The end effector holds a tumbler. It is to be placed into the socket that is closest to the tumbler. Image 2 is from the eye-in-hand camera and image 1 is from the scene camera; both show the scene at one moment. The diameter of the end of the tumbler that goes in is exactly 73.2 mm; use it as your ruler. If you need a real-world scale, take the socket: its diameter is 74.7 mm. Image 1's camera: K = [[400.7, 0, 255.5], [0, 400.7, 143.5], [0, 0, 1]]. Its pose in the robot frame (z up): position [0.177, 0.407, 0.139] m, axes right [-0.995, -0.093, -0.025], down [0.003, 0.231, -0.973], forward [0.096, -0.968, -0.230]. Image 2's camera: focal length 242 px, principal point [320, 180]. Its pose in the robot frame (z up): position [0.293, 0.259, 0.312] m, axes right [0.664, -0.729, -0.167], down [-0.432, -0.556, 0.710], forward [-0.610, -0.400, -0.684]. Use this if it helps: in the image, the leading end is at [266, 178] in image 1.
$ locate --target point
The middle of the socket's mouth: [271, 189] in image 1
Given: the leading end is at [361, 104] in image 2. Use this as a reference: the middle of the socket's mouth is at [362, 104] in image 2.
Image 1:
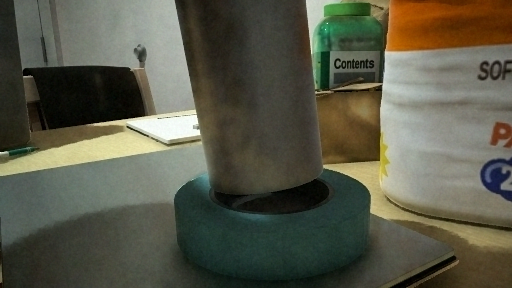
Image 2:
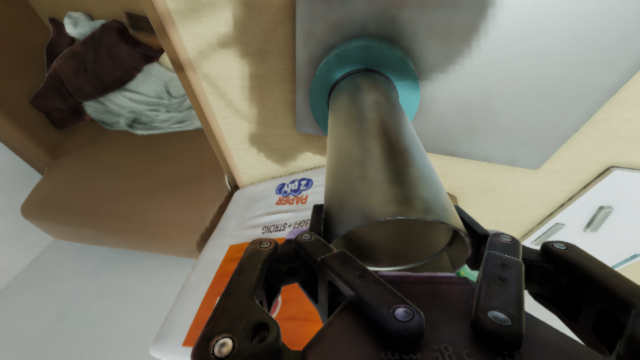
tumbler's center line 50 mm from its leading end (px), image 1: [255, 100]
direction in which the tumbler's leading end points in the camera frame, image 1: [0.15, 0.98, 0.15]
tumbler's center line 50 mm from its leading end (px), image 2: [366, 128]
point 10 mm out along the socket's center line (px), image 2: [361, 108]
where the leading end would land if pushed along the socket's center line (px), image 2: [361, 100]
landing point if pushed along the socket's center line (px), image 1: [266, 191]
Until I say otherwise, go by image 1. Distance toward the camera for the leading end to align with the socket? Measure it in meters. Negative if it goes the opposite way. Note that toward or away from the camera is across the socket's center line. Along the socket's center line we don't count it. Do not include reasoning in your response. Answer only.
-0.0033
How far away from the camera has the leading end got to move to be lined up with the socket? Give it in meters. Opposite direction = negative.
0.0033
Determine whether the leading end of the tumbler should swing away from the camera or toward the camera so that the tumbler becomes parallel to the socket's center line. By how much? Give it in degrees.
away, 4 deg
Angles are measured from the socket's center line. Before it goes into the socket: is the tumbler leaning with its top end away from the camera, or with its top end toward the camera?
away
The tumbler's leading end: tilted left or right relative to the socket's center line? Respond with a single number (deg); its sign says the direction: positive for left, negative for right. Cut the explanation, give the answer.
-7
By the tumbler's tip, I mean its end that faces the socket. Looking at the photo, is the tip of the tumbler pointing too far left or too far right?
It's pointing too far right.
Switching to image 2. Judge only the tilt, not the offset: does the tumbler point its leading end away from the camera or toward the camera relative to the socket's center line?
away
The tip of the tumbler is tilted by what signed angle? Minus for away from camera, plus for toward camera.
-3°
